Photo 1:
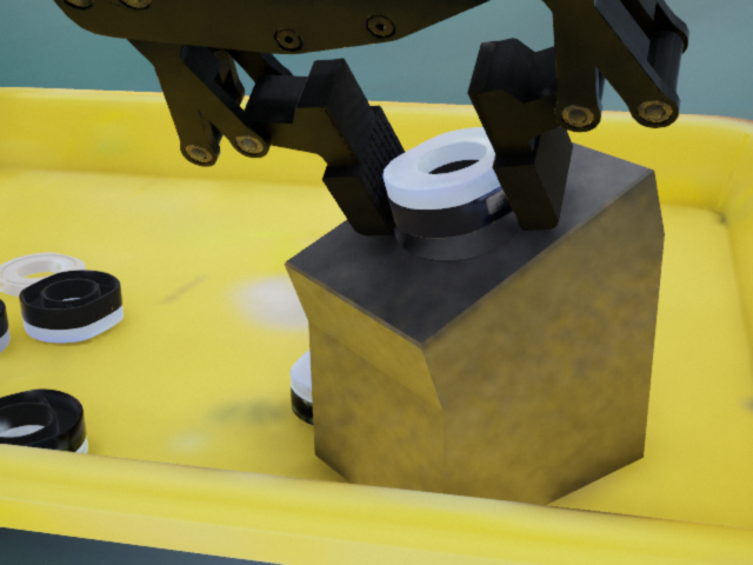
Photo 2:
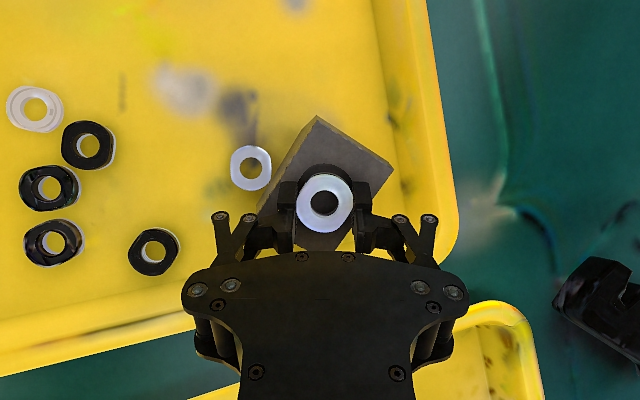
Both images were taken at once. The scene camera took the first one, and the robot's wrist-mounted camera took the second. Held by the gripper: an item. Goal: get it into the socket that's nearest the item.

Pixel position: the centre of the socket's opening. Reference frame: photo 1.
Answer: (468, 211)

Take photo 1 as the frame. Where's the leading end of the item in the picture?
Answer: (462, 203)

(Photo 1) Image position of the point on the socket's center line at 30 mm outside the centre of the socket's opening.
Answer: (430, 78)

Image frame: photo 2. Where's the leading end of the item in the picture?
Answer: (324, 199)

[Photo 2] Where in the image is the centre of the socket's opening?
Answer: (323, 193)

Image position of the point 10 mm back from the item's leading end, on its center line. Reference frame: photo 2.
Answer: (324, 204)

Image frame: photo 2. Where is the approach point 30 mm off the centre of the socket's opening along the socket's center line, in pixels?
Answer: (326, 217)

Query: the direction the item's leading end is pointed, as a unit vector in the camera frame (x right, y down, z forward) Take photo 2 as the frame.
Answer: [0.00, -0.22, 0.98]

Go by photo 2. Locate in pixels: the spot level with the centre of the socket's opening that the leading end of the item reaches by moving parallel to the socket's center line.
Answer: (324, 197)

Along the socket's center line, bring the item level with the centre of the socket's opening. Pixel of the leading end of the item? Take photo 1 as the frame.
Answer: (467, 217)

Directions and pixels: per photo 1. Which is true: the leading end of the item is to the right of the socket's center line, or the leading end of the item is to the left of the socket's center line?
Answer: left

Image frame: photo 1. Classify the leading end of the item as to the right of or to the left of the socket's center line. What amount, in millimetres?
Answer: left, 0.7 mm

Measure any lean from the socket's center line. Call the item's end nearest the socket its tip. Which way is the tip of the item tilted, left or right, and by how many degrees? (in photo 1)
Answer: Left, 2 degrees

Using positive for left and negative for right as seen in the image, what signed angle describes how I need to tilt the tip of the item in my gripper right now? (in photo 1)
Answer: -2°

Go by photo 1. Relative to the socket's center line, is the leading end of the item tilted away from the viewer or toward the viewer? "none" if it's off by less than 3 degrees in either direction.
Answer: toward

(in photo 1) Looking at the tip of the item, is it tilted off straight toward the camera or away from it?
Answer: Toward

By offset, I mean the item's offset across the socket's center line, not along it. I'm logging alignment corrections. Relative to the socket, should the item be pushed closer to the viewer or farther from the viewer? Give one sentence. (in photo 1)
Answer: It should be pushed farther from the viewer.

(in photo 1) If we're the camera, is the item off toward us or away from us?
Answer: toward us
